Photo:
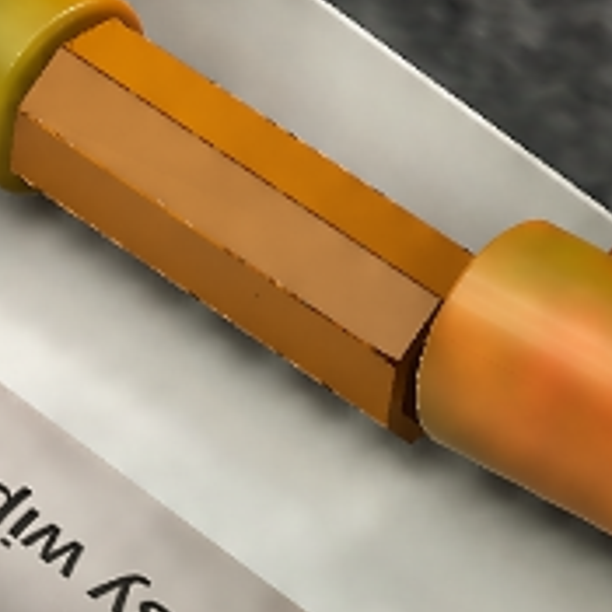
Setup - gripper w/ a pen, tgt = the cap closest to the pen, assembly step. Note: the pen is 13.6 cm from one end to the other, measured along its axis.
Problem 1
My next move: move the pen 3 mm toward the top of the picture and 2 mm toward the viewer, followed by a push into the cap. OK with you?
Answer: No. Tilt the pen's rear end 5° toward the bottom of the picture, pivoting on its leading end. Then make that move, and guide it straight in.
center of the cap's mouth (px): [489, 330]
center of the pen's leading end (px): [455, 358]
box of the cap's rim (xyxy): [421, 230, 557, 430]
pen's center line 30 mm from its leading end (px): [134, 143]
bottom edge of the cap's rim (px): [436, 429]
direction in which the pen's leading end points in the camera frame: [0.71, 0.46, -0.53]
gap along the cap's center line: 2 mm
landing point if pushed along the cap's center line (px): [482, 373]
